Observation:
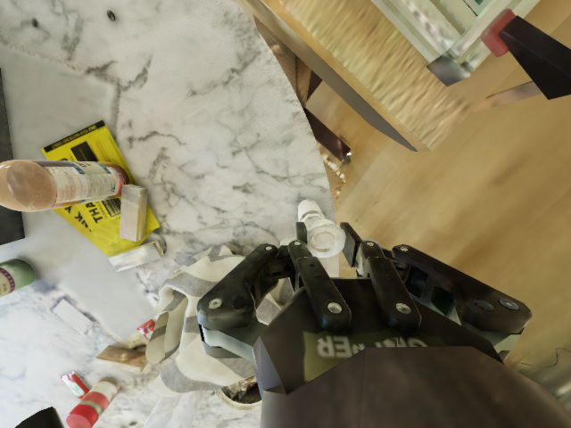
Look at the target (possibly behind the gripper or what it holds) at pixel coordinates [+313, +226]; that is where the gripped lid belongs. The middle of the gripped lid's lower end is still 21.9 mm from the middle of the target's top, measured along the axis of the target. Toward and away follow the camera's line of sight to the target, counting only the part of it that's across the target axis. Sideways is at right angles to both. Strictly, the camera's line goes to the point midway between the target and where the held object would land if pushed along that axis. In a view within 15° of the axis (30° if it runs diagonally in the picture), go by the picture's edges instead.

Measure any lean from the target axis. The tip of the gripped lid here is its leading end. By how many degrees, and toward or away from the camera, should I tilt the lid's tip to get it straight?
18 degrees, away from the camera.
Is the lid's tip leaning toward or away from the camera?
It's leaning toward the camera.
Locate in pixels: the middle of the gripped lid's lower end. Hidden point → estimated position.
[322, 232]
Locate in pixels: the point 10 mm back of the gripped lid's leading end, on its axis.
[324, 240]
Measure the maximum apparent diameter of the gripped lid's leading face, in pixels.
34
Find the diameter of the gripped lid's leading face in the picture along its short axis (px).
26
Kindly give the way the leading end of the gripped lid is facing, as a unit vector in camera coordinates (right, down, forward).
[0.01, -0.54, 0.84]
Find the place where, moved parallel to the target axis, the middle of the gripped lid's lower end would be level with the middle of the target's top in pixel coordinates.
[319, 225]
